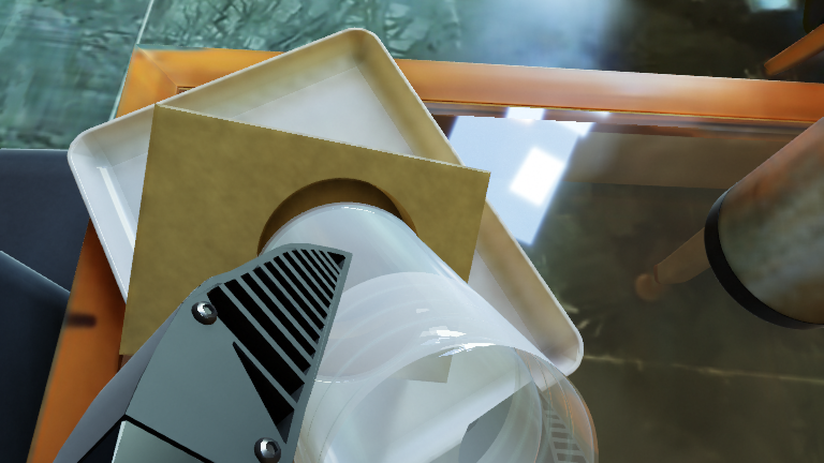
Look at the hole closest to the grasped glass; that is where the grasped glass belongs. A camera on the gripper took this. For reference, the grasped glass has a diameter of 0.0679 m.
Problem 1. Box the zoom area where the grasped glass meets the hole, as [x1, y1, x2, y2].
[150, 23, 590, 463]
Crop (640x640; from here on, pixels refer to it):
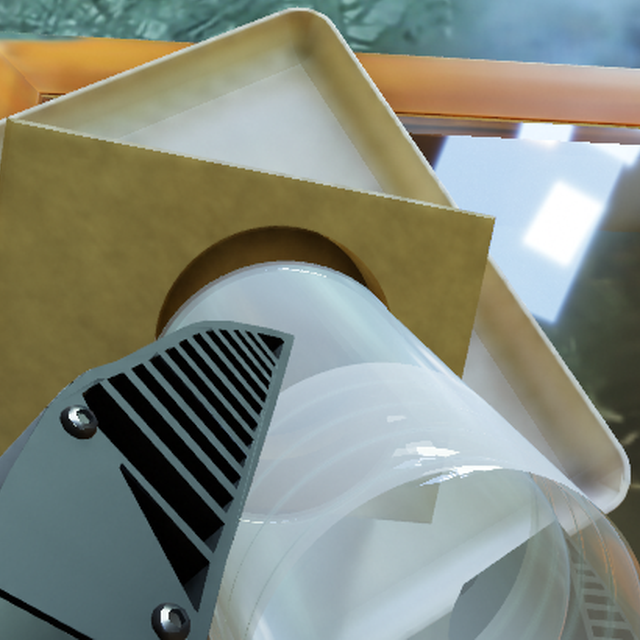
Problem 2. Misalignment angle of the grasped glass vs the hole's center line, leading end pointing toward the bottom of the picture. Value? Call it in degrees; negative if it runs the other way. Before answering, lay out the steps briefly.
Leading end at [283, 394]
50 mm back along its center line: [324, 460]
If it were straight, that would be at [319, 462]
The difference has a component of 1.1 px toward the top of the picture
At about 4.91 px/mm, that's 1.1 / 4.91 = 0.2 mm
Its tail end leans asin(0.2 / 50) = 0° that way
So: 0
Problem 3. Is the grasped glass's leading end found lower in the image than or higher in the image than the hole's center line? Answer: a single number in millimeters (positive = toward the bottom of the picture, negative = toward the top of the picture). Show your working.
Leading end at [283, 394], hole at [278, 345]
Gap along the axis ≈ 31.8 mm
Pushed straight in, it lands at [267, 365]
Its miss has a component of 19.6 px toward the bottom of the picture
Scale that way ≈ 3.38 px/mm
Offset = 19.6 / 3.38 = 5.8 mm
So: 5.8
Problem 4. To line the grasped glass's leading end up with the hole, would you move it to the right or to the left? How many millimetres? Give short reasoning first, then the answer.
Leading end at [283, 394], hole at [278, 345]
Gap along the axis ≈ 31.8 mm
Pushed straight in, it lands at [267, 365]
Its miss has a component of 11.2 px to the left
Scale that way ≈ 3.47 px/mm
Offset = 11.2 / 3.47 = 3.2 mm
So: 3.2 mm right
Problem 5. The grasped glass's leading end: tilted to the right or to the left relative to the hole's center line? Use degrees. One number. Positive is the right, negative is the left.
-1
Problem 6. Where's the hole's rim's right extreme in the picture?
[393, 339]
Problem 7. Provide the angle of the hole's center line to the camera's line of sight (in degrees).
14
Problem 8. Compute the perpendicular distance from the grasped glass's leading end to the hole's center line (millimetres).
6.6
